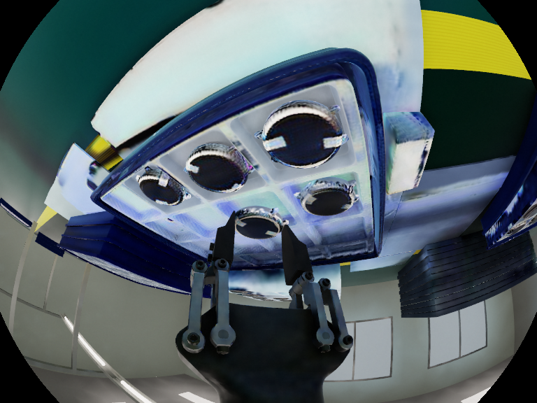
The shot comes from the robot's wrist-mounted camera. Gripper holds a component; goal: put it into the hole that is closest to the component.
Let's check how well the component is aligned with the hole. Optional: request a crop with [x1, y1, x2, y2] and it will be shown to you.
[190, 120, 320, 250]
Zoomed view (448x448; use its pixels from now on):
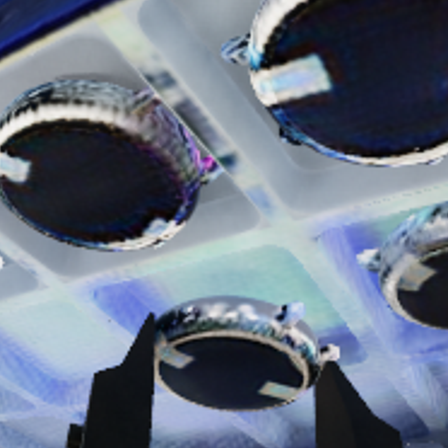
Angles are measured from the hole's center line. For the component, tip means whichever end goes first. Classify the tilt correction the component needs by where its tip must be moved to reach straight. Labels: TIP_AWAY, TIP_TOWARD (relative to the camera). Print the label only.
TIP_TOWARD
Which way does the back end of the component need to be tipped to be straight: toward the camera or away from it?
The back end needs to be tipped away from the camera.
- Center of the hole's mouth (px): (233, 329)
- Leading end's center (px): (234, 337)
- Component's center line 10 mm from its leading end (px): (231, 370)
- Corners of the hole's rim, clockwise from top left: (76, 291), (283, 241), (375, 362), (200, 389)
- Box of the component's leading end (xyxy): [156, 290, 312, 376]
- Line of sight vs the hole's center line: 62°
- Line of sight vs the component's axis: 57°
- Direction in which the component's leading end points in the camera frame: [0.04, -0.79, 0.61]
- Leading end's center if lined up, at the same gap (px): (232, 337)
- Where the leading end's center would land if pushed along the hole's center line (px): (235, 330)
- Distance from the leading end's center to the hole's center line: 0.04 cm
